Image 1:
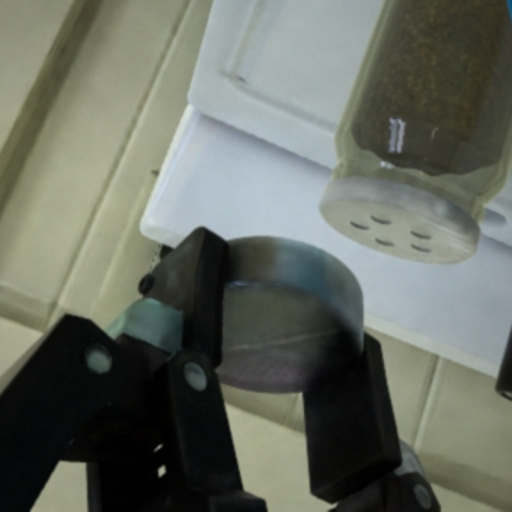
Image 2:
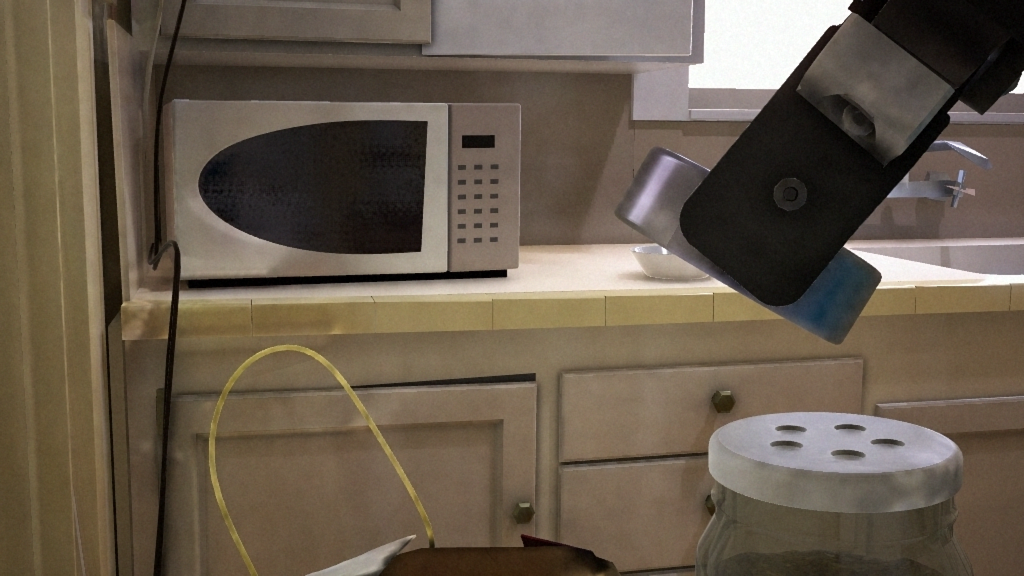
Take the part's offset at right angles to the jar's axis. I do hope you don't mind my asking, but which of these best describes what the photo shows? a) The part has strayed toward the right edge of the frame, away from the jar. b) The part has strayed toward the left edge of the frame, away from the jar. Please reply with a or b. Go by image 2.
b
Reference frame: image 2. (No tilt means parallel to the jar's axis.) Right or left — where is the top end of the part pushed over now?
It is pushed over to the right.
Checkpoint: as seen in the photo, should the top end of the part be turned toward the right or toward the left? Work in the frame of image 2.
left
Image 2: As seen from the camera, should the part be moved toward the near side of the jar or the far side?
near
